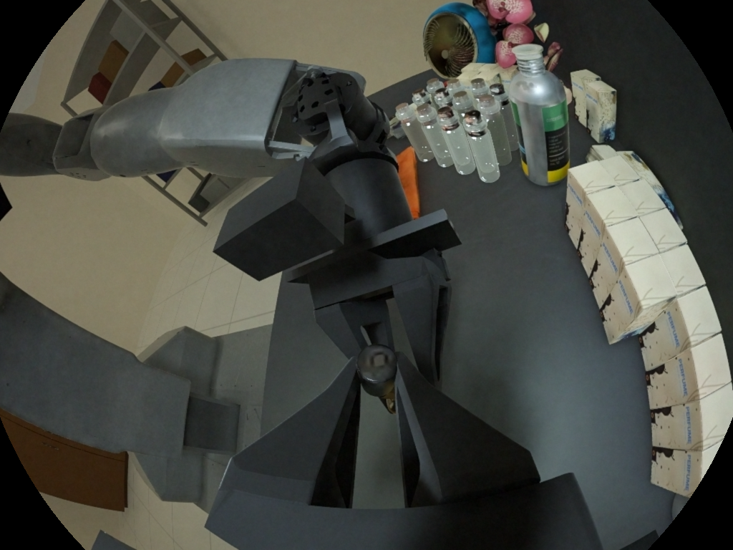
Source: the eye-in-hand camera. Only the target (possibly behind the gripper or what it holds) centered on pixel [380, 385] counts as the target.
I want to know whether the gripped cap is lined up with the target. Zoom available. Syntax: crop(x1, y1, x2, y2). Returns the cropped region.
crop(270, 350, 400, 480)
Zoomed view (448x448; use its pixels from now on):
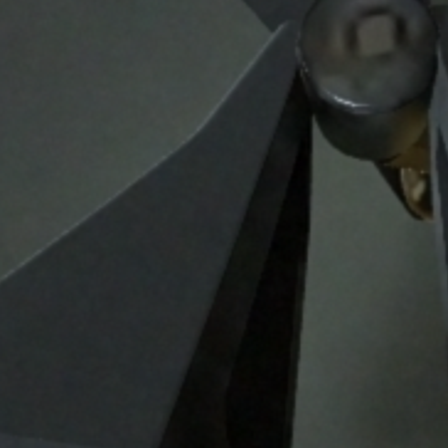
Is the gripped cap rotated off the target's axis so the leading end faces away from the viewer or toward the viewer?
away
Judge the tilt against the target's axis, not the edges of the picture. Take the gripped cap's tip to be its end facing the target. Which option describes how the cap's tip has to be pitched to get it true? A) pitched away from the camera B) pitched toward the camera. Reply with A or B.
B
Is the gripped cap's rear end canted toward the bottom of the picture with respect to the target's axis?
no
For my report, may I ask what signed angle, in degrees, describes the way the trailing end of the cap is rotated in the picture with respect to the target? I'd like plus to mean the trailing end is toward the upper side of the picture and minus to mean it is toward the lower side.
+12°
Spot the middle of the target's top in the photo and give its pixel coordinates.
(380, 123)
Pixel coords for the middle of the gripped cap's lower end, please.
(371, 106)
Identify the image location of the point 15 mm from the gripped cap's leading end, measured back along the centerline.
(370, 77)
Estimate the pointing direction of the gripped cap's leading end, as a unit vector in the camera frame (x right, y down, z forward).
[0.05, 0.59, 0.81]
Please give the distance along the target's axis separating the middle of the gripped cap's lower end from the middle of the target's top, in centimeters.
0.47
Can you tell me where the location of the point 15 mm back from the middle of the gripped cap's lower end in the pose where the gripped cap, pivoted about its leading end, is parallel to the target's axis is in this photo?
(315, 87)
